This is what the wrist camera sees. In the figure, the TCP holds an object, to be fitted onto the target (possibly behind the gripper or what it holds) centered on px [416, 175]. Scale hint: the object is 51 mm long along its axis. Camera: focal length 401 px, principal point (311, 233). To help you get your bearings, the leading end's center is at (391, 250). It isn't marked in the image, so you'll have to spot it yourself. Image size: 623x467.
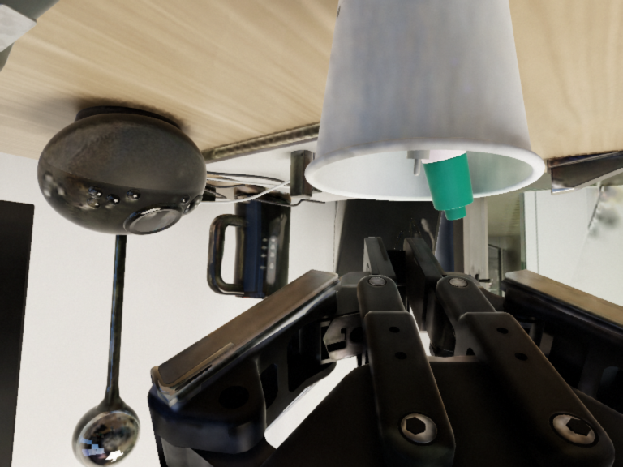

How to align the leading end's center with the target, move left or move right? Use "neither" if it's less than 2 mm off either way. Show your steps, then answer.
Leading end at (391, 250), target at (416, 175)
Gap along the axis ≈ 30.8 mm
Pushed straight on, it lands at (391, 177)
Its miss has a component of 24.7 px left
Scale that way ≈ 2.48 px/mm
Offset = 24.7 / 2.48 = 10.0 mm
So: Right

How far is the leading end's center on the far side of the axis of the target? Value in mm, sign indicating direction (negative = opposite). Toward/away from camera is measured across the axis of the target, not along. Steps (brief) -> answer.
Leading end at (391, 250), target at (416, 175)
Gap along the axis ≈ 30.8 mm
Pushed straight on, it lands at (391, 177)
Its miss has a component of 1.4 px farther from the camera
Scale that way ≈ 0.55 px/mm
Offset = 1.4 / 0.55 = 2.5 mm
So: 2.5

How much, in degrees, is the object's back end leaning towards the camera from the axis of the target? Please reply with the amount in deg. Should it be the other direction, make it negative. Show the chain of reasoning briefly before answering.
If it were straight, the object would be seen about 87° from end-on
It's seen about 87° from end-on
Its back end leans 87 - 87 = 0°
So: 0
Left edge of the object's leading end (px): (376, 250)
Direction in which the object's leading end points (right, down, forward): [0.01, -1.00, 0.10]
